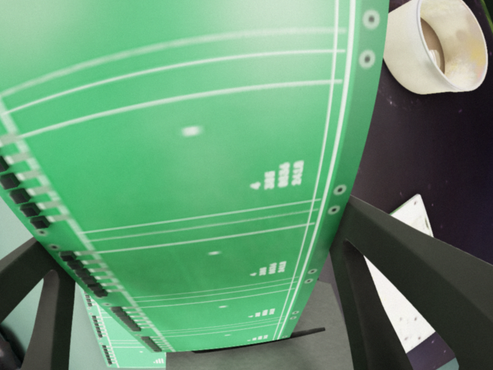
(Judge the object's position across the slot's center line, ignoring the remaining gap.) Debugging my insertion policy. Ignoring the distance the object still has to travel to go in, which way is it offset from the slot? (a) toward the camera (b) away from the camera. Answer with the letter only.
a
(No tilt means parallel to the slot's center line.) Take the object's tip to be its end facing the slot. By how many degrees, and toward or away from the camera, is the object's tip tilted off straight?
9 degrees, away from the camera.
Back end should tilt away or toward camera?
away
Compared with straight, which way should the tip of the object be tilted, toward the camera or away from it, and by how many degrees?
Toward the camera, 9°
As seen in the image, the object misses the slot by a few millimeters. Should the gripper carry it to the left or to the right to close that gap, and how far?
To the right, 22.5 mm
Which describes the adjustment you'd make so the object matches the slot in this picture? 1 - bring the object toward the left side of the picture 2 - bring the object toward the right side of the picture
2
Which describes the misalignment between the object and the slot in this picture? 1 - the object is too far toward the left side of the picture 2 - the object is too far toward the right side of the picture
1
